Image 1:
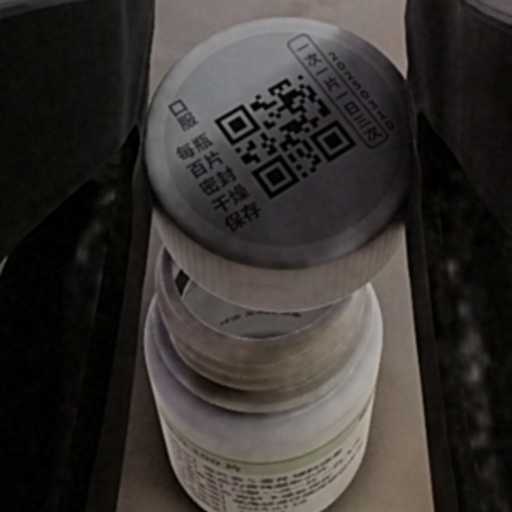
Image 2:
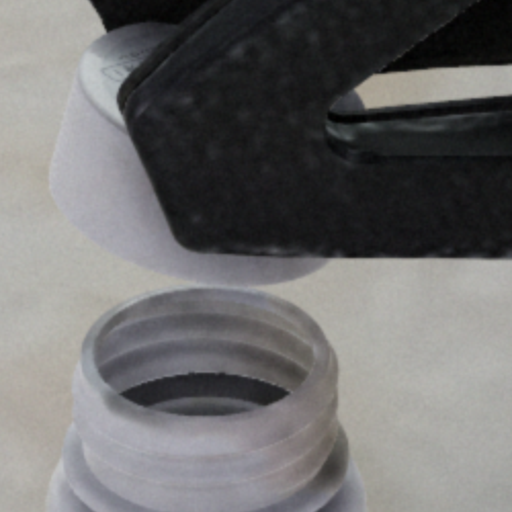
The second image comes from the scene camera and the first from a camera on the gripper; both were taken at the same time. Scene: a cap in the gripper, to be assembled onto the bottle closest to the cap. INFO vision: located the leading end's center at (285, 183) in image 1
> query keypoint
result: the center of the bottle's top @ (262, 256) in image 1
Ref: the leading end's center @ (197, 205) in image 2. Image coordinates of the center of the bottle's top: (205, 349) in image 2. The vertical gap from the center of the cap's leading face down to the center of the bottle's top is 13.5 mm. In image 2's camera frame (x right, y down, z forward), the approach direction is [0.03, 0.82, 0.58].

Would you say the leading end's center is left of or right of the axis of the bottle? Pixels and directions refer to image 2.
left
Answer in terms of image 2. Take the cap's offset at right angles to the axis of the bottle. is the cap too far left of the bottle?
yes
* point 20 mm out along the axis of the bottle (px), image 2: (204, 155)
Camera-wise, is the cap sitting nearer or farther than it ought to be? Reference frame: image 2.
farther
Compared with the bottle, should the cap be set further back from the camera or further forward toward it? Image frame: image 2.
Further forward
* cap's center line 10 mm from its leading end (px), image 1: (285, 138)
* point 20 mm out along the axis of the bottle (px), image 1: (258, 144)
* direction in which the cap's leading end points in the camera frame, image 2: [-0.17, 0.82, 0.54]
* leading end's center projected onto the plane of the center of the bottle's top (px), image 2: (198, 334)
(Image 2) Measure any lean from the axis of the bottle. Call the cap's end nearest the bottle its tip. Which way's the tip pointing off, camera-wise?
Toward the camera.
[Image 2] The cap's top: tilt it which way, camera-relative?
Toward the camera.
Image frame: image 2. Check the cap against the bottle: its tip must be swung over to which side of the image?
Right
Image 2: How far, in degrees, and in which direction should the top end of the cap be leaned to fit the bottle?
12° to the left
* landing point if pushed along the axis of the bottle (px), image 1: (285, 254)
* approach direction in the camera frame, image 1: [-0.06, 0.67, 0.74]
